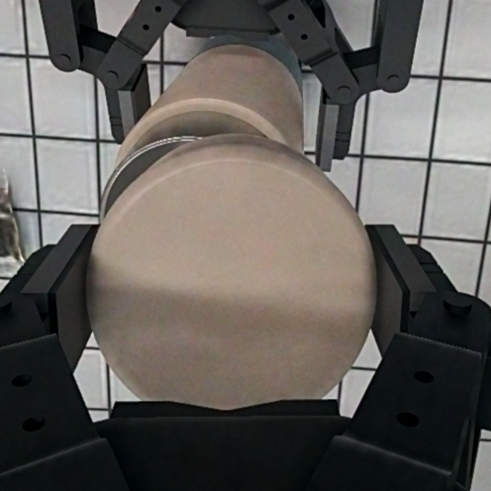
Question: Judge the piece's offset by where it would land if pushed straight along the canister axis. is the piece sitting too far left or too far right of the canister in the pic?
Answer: too far right

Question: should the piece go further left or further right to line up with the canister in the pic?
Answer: further left

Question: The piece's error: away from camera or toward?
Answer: Toward the camera.

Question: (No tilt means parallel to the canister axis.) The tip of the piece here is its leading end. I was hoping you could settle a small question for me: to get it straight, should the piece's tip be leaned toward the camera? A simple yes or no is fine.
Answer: Yes
